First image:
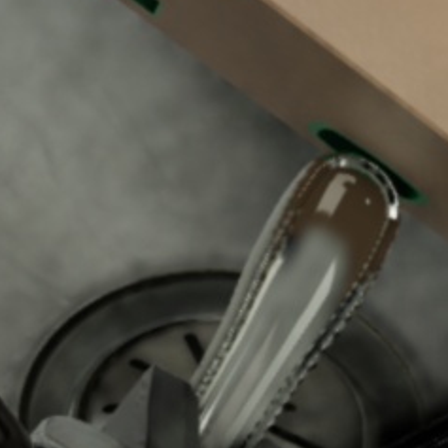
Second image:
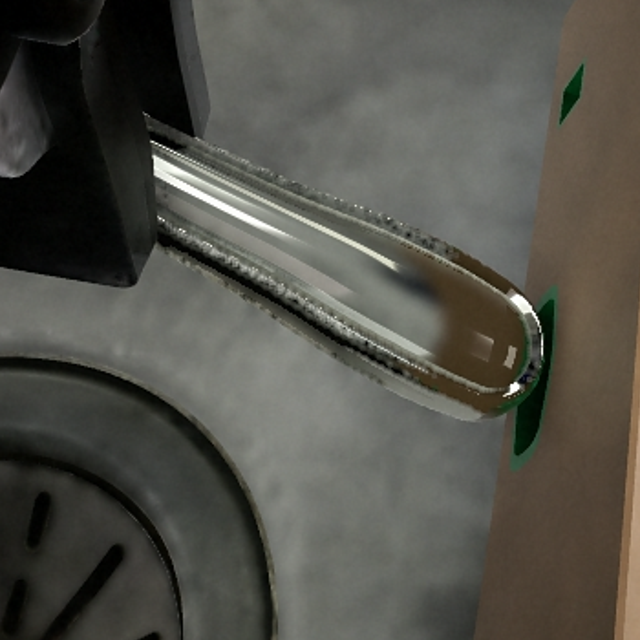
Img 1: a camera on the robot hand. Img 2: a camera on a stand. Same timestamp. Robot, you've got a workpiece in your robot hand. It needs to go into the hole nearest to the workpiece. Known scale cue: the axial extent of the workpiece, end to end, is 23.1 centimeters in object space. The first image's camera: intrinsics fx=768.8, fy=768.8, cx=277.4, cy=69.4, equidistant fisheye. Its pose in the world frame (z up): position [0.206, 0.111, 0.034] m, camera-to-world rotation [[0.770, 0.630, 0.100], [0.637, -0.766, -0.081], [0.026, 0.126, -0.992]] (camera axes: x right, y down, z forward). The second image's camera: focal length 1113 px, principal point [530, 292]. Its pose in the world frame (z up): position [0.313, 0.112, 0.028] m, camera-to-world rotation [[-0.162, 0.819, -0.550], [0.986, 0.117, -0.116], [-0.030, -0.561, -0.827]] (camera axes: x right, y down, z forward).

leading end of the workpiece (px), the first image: [369, 167]
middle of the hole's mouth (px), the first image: [369, 165]
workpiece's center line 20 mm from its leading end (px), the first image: [317, 258]
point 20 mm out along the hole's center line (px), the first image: [310, 260]
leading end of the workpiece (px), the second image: [532, 372]
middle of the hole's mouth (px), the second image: [534, 375]
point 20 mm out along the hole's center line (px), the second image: [389, 329]
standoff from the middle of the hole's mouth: 0.6 mm
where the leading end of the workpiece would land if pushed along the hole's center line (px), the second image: [536, 373]
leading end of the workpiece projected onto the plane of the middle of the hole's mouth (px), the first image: [370, 165]

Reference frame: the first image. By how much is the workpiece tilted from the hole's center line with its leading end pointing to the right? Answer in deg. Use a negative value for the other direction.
-2

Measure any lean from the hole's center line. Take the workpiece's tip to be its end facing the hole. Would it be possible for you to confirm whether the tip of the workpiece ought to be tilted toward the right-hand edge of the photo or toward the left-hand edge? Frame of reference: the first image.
It ought to be tilted toward the right-hand edge.

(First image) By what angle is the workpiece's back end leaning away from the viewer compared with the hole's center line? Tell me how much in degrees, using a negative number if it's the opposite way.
-13

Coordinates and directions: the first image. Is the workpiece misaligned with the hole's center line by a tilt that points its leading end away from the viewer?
yes
